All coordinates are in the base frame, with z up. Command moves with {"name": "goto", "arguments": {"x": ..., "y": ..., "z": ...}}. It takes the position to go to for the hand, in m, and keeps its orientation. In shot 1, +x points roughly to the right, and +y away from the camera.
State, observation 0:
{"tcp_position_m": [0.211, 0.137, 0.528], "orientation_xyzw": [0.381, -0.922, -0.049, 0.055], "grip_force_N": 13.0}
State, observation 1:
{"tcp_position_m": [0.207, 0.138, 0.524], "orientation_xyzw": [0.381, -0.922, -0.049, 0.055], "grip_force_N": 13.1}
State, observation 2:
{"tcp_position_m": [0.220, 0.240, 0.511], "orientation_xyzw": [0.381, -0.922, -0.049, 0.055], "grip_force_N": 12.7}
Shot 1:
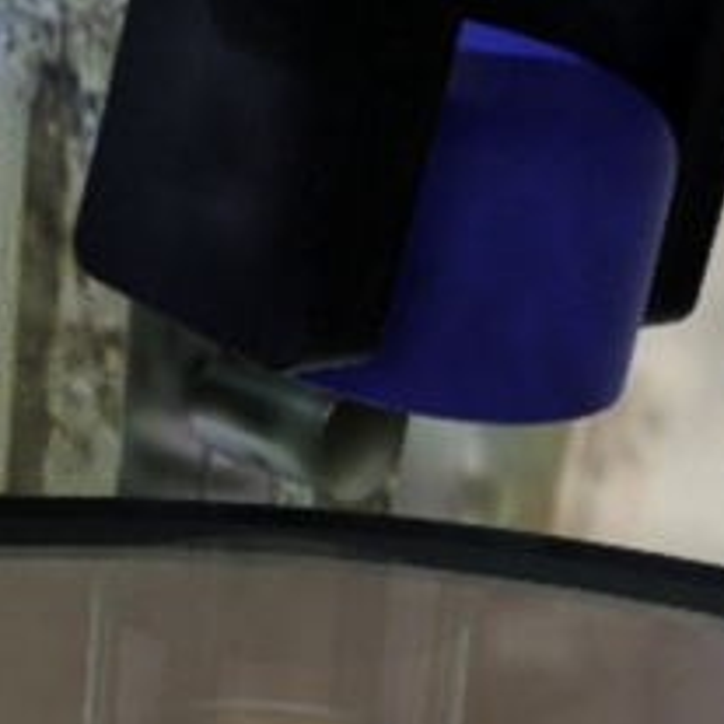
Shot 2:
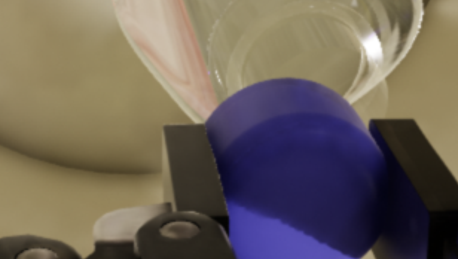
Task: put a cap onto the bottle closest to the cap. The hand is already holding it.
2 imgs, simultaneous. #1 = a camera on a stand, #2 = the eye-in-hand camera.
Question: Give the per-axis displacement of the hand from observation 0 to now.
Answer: [0.009, 0.103, -0.017]
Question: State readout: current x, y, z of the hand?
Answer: [0.220, 0.240, 0.511]
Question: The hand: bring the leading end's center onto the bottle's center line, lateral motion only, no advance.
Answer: {"name": "goto", "arguments": {"x": 0.213, "y": 0.231, "z": 0.511}}
